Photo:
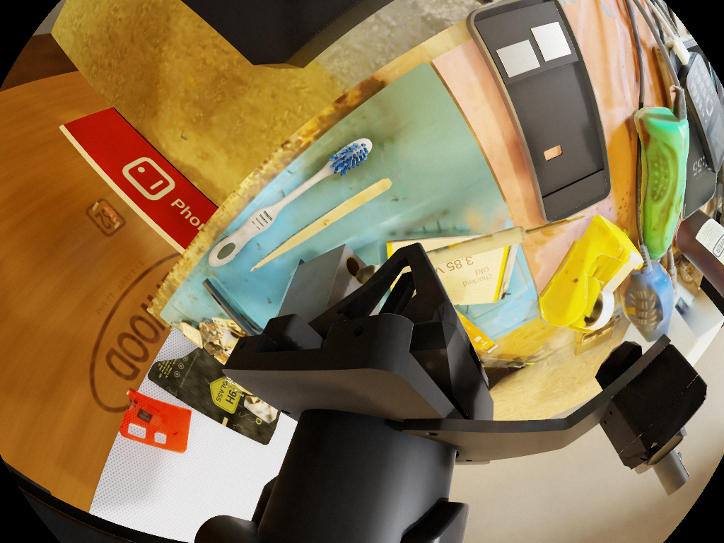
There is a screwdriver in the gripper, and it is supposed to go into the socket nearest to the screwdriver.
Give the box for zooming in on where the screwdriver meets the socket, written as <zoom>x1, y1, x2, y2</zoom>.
<zoom>310, 240, 410, 340</zoom>
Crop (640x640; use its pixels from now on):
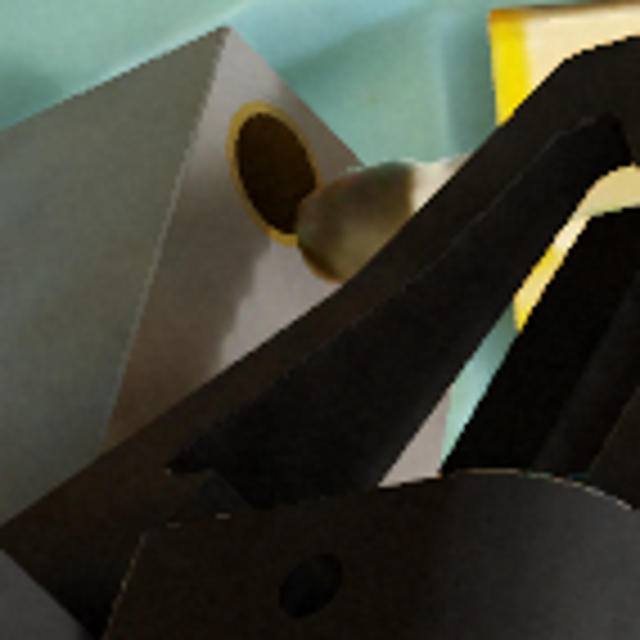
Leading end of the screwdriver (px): x=323, y=238
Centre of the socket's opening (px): x=277, y=173
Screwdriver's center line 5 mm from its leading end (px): x=365, y=227
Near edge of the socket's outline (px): x=241, y=185
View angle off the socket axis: 55°
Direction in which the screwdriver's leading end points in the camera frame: [-0.80, 0.22, 0.56]
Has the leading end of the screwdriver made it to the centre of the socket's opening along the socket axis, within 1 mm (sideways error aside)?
Yes
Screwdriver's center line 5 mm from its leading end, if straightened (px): x=364, y=224
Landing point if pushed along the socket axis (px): x=317, y=240
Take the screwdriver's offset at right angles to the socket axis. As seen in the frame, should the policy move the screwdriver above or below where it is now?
Above
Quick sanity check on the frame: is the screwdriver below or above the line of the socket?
Below
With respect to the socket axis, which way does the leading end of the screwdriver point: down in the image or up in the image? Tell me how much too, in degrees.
4° up
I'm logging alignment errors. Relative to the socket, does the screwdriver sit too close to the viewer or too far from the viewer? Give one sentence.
It sits too far from the viewer.
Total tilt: 4°
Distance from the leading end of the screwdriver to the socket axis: 7.9 mm
